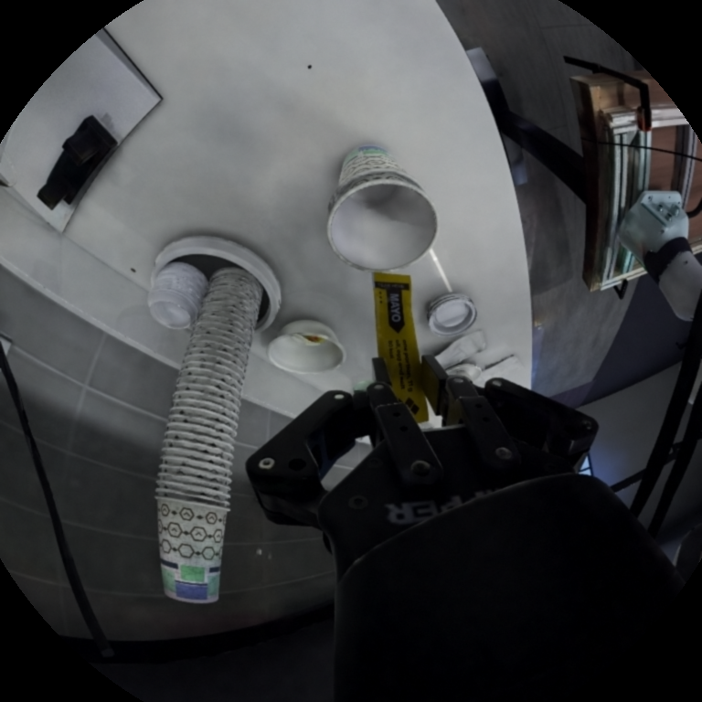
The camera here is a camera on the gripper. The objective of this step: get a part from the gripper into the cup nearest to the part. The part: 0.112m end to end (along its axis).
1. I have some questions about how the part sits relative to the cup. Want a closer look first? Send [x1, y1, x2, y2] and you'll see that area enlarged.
[220, 120, 520, 420]
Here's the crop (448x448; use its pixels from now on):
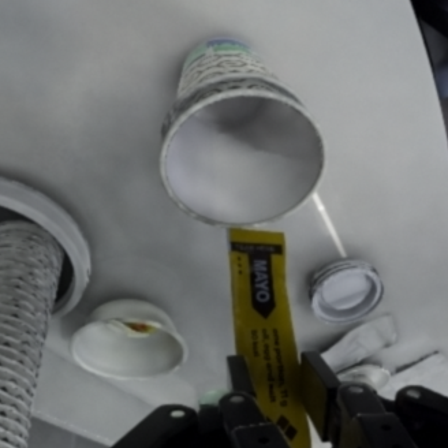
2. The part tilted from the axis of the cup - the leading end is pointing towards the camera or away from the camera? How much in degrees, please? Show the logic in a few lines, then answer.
Leading end at (255, 229)
50 mm back along its center line: (266, 318)
If it were straight, that would be at (269, 309)
The difference has a component of 9.6 px away from the camera
At about 1.31 px/mm, that's 9.6 / 1.31 = 7.3 mm
Its rear end leans asin(7.3 / 50) = 8° that way, so its leading end points towards the camera
So: towards, 8°
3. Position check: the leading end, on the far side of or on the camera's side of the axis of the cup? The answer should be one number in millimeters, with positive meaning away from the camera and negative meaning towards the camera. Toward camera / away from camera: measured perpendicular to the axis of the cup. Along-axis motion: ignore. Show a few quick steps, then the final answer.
Leading end at (255, 229), cup at (244, 166)
Gap along the axis ≈ 31.7 mm
Pushed straight in, it lands at (247, 191)
Its miss has a component of 24.4 px away from the camera
Scale that way ≈ 1.46 px/mm
Offset = 24.4 / 1.46 = 16.7 mm
So: 16.7
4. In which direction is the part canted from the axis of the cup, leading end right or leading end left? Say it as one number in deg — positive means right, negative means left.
3
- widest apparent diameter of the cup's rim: 159 px
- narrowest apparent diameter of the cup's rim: 127 px
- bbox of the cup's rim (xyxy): [165, 95, 322, 224]
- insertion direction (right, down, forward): [-0.04, -0.85, 0.52]
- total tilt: 9°
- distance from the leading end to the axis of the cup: 16.8 mm
